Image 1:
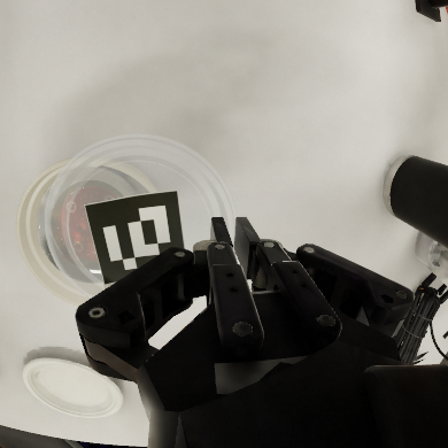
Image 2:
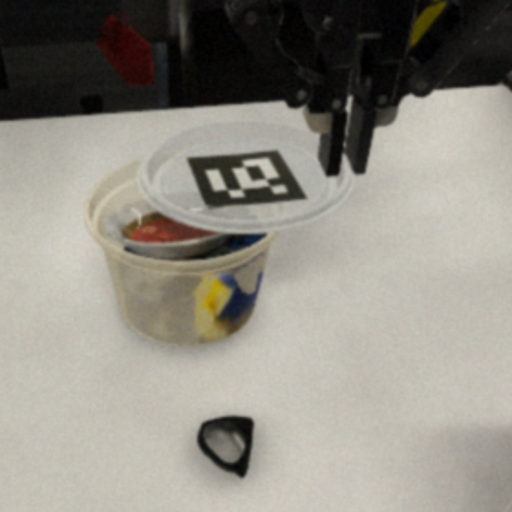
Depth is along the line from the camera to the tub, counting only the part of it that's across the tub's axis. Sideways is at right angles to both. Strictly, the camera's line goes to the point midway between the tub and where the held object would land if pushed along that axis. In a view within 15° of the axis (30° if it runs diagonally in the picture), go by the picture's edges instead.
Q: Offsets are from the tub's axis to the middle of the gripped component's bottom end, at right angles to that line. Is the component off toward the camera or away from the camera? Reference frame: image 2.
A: away from the camera
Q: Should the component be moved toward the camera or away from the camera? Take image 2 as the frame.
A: toward the camera
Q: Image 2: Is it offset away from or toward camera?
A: Away
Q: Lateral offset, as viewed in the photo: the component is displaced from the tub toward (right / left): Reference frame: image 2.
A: Right
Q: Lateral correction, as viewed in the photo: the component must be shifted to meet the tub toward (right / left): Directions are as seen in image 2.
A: Left
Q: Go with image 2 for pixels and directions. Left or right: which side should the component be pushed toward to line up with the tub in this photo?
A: left
